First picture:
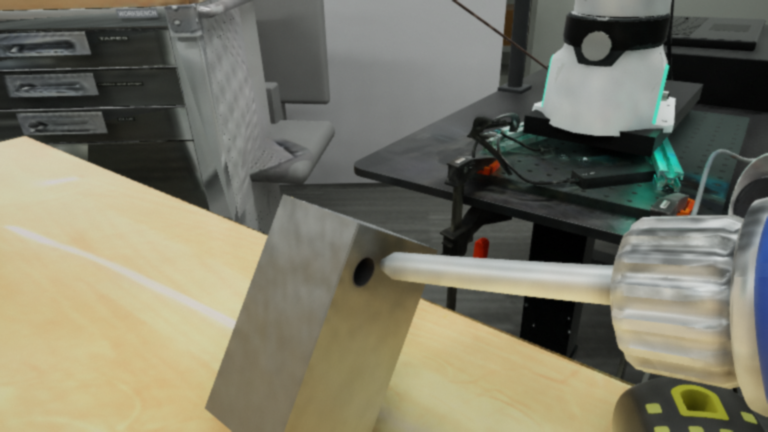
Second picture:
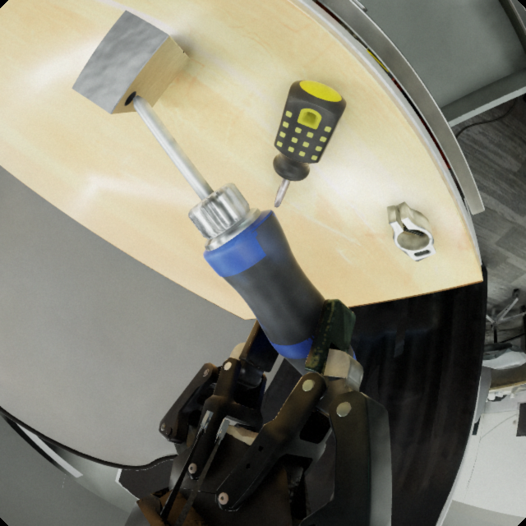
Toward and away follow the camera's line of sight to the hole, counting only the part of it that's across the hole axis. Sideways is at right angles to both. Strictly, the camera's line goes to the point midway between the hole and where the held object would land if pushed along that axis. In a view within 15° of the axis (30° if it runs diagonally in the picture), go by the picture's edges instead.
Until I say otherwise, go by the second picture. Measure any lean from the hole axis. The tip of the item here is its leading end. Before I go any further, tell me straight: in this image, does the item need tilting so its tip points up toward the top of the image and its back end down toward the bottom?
No
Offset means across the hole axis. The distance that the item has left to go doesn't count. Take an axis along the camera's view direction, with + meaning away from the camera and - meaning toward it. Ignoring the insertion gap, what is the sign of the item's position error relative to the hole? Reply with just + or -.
-
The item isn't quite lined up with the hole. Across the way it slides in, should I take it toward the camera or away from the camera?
away
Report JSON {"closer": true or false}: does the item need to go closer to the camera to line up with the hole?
{"closer": false}
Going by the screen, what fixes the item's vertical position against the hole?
Bring it lower
